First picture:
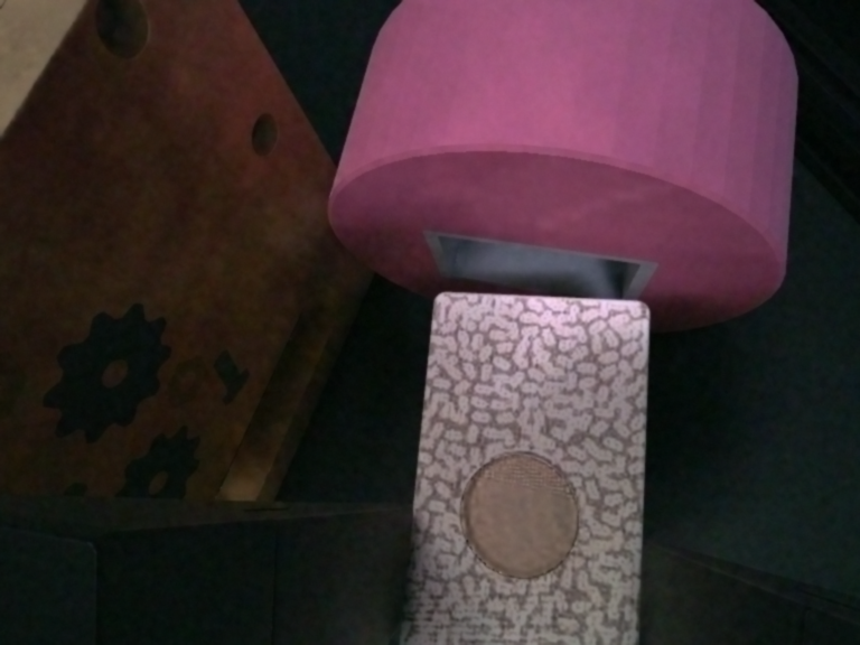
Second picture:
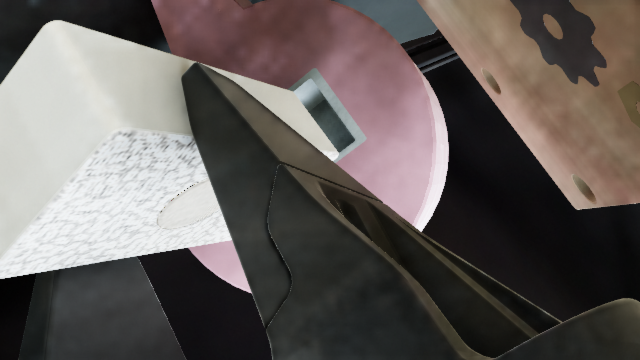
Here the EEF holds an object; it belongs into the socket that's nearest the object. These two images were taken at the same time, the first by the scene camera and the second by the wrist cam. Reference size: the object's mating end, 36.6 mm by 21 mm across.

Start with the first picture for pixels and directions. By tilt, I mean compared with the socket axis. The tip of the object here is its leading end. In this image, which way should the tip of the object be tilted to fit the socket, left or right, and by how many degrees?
Right, 6 degrees

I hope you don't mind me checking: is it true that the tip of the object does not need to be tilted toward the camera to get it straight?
Yes

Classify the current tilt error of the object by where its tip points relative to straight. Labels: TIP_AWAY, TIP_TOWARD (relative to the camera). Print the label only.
TIP_TOWARD

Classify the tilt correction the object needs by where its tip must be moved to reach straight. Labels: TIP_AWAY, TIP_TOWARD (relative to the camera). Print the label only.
TIP_AWAY

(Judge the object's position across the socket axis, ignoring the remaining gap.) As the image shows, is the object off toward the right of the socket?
Yes

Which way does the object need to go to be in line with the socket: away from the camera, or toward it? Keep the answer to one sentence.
It needs to go away from the camera.

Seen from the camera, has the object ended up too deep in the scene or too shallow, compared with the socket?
Too shallow

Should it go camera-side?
No.
